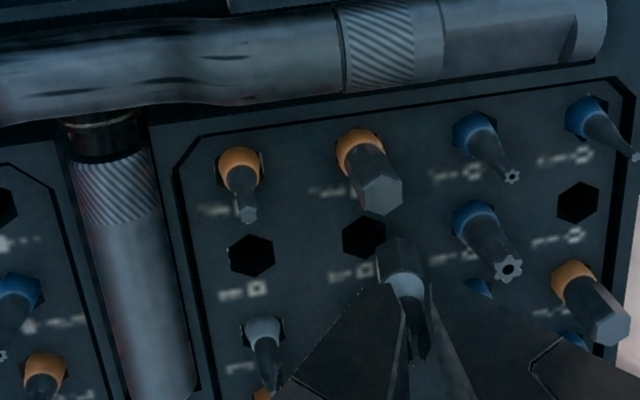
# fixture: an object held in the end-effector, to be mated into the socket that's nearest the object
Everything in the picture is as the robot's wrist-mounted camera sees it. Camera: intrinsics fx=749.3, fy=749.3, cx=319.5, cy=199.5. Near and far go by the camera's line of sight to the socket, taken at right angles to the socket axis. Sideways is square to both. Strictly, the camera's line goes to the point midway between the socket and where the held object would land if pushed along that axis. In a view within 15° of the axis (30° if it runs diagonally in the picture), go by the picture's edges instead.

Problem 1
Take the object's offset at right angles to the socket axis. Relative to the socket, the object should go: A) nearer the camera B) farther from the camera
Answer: A

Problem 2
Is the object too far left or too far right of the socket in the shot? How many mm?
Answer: Right, 3 mm

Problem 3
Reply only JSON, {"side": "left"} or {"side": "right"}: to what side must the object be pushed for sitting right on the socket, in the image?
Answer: {"side": "left"}

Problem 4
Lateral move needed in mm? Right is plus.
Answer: -3 mm

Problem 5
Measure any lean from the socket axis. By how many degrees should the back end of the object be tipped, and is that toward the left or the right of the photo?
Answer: 8°, toward the right.

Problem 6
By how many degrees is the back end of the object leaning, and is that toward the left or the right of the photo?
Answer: 8°, toward the left.
